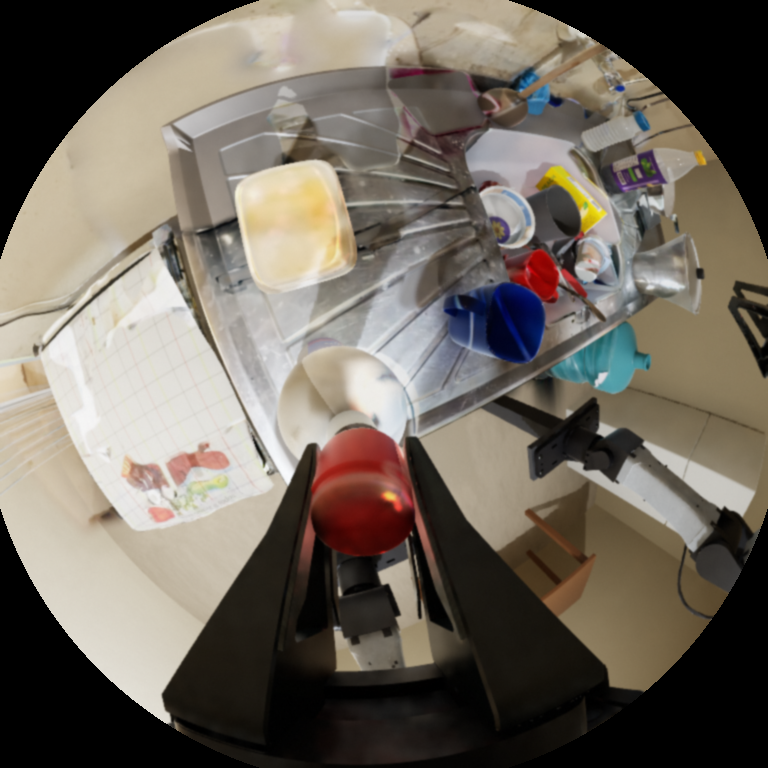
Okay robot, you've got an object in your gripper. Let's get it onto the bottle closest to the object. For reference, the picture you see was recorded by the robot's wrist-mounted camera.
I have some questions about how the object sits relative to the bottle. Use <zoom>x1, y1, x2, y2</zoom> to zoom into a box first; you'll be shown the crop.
<zoom>240, 370, 420, 550</zoom>
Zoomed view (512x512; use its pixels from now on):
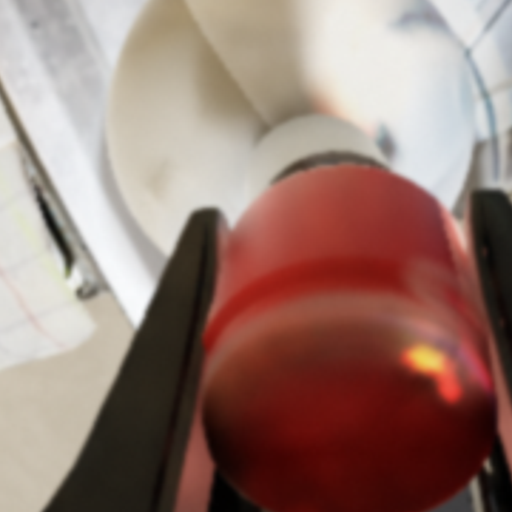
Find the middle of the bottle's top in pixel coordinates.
(333, 226)
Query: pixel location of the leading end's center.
(346, 270)
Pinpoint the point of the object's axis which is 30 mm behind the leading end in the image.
(351, 447)
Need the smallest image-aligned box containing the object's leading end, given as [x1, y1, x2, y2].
[226, 159, 467, 365]
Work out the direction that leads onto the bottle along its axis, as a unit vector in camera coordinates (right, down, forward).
[-0.26, -0.21, 0.94]
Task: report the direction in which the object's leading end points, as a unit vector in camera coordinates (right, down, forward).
[-0.08, -0.24, 0.97]
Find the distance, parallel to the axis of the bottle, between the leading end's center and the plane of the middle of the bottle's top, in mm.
18.7 mm
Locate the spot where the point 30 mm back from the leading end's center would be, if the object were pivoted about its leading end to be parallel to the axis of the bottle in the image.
(416, 436)
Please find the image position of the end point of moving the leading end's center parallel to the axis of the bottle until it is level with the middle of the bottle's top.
(320, 204)
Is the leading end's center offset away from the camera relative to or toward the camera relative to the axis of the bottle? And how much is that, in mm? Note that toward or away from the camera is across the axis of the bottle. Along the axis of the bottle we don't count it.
toward, 3.7 mm
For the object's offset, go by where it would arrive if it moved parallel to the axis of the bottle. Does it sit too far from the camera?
No.
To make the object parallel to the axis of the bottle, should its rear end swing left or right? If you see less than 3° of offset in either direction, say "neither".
right
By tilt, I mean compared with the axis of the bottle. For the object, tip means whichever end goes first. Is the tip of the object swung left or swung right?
It's swung right.
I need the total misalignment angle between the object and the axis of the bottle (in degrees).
10.5°
